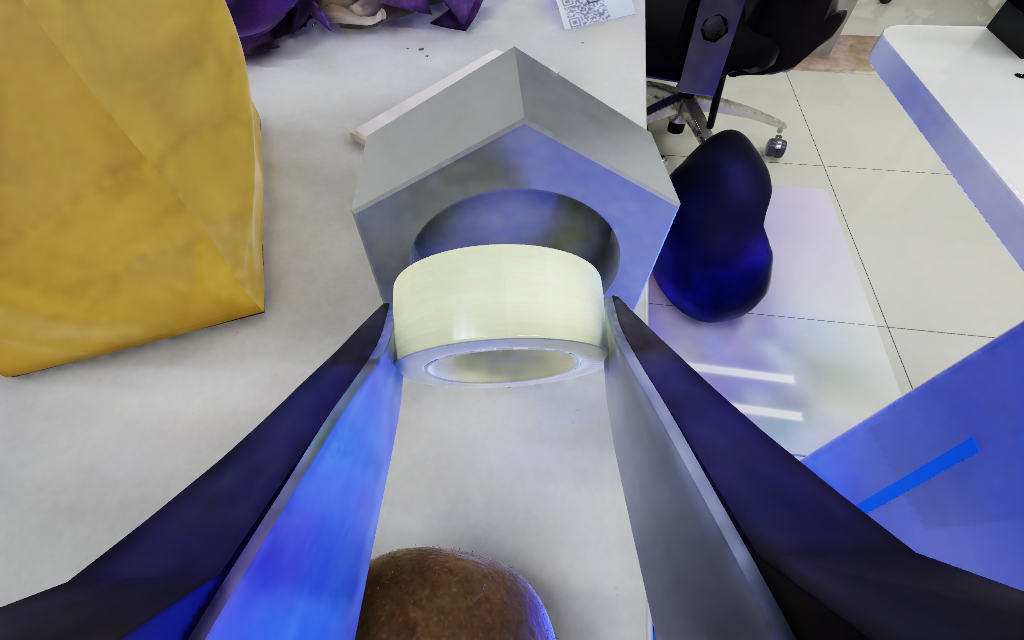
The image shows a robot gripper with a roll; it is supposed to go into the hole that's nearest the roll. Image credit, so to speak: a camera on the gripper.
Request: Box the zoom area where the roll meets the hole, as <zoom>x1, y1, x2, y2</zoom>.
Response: <zoom>260, 0, 690, 430</zoom>
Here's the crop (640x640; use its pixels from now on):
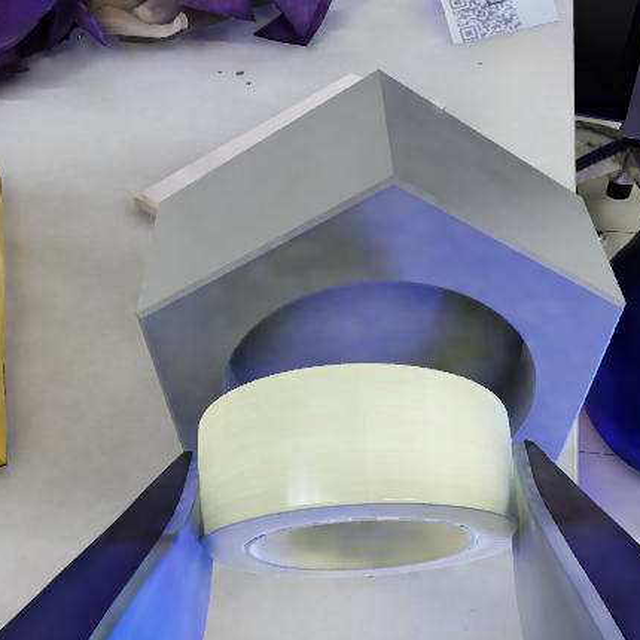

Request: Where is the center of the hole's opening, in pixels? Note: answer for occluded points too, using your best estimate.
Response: (381,405)

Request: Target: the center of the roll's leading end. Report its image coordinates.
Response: (355,433)

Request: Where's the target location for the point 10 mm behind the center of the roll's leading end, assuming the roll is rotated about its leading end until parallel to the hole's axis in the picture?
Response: (359,488)

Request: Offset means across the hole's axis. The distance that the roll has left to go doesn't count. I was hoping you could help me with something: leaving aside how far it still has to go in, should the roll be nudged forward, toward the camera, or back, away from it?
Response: back

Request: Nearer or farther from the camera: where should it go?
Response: farther

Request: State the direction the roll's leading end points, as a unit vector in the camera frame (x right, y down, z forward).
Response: [-0.06, -0.95, 0.32]

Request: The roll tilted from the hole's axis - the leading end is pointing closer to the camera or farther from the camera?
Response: Closer

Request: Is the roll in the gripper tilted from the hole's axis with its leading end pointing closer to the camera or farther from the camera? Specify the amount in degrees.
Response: 16° closer

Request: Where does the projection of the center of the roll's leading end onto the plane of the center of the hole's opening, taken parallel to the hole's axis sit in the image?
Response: (352,388)

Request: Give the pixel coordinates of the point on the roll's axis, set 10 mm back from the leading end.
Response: (359,497)

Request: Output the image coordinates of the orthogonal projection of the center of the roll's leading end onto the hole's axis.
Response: (385,450)

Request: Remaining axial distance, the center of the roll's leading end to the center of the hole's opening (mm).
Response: 9.3 mm
